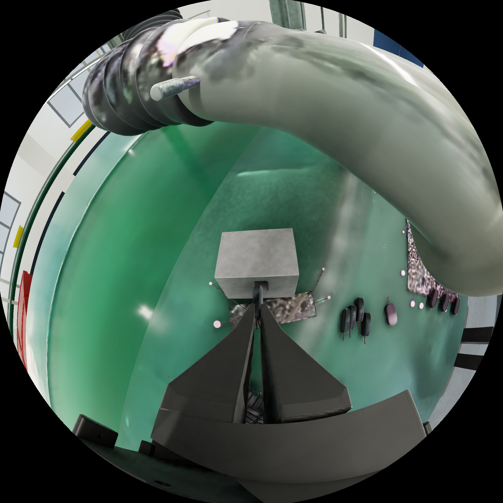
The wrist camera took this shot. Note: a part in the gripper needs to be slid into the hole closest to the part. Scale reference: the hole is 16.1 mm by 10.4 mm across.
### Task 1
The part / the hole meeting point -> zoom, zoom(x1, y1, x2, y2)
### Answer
zoom(200, 260, 300, 360)
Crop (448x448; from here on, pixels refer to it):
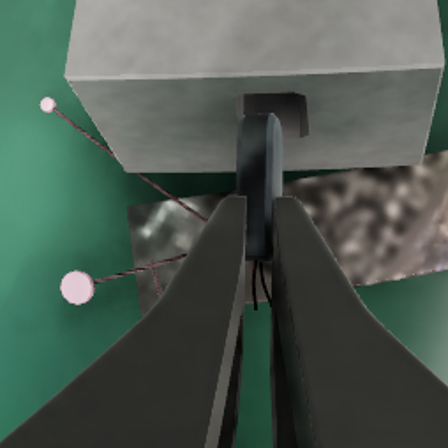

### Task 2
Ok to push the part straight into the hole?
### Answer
Not yet. Swing the part's back end 11.4° nearer to the camera, pivoting on its leading end. Roll it 4.8° clockwise, as seen from its back end. Move the part 2 mm further from the camera. Then slide it straight in.

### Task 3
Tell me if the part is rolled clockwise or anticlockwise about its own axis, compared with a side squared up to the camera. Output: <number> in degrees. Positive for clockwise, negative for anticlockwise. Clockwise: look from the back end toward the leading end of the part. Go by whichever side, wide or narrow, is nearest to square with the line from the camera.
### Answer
-10.4

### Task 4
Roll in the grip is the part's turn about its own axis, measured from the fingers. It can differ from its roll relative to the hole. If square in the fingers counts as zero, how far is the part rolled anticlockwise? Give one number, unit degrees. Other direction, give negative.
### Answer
10.9
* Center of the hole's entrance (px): (272, 117)
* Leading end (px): (261, 114)
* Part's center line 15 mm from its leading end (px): (259, 215)
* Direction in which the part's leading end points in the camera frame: [0.03, -0.91, 0.42]
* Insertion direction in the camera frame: [0.03, -0.80, 0.60]

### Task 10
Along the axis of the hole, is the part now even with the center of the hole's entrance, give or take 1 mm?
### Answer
Yes
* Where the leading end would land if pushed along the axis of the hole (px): (261, 111)
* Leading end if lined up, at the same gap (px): (272, 120)
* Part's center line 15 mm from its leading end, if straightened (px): (259, 211)
